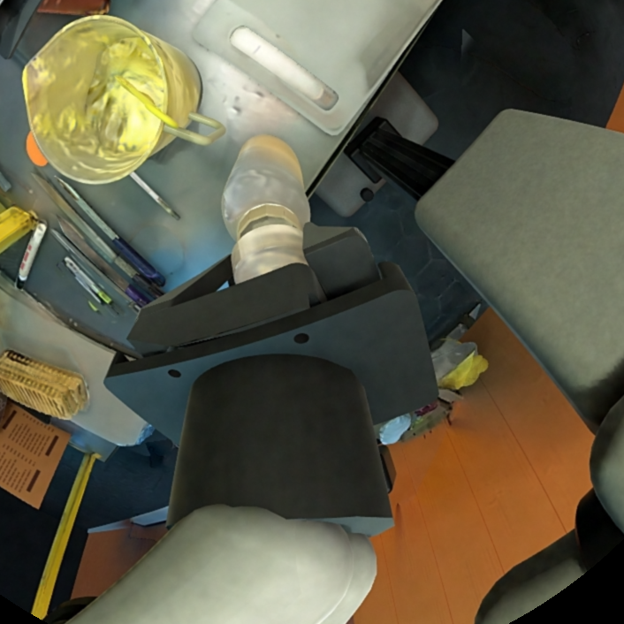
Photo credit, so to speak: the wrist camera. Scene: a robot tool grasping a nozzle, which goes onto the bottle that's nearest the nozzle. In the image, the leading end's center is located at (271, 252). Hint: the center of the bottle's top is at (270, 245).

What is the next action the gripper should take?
Tilt the nozzle's tail end 6° left and 19° to the near side, pivoting on its leading end. Then slide it straight on.
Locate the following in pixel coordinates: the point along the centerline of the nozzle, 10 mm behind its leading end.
(273, 266)
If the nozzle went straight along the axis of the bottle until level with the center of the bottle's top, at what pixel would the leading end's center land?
(270, 245)
